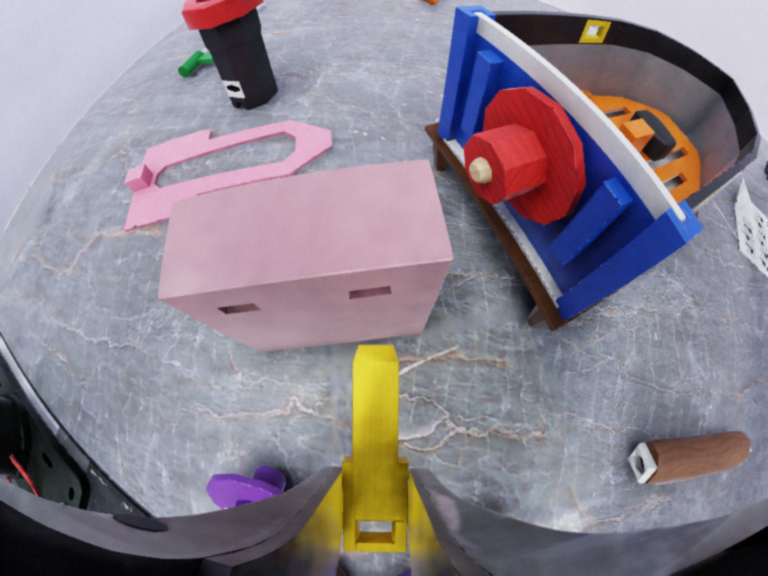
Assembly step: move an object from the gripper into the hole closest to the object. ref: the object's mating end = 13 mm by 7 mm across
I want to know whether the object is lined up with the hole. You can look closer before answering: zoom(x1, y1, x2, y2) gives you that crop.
zoom(140, 240, 440, 540)
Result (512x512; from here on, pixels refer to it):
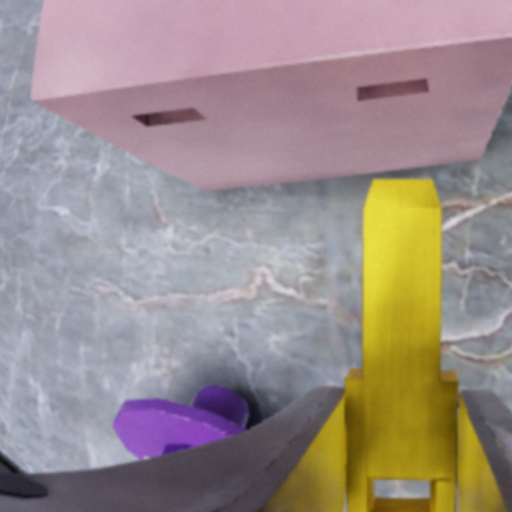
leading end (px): (403, 179)
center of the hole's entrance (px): (392, 89)
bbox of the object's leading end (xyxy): [369, 178, 435, 180]
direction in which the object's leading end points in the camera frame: [0.01, -0.98, 0.22]
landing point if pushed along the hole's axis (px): (391, 82)
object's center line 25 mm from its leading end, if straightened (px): (422, 325)
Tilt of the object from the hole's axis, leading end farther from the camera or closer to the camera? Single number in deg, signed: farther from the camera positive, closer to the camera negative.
-8
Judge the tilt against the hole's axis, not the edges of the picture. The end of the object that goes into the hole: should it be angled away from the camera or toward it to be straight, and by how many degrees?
Away from the camera, 8°
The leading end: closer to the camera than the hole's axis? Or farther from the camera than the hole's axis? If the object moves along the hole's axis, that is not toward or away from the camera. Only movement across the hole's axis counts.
closer
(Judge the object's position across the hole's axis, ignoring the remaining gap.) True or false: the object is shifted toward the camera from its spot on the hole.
True
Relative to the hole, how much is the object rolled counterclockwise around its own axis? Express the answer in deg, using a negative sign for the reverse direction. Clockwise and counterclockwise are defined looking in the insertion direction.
1
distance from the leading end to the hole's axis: 3.9 mm
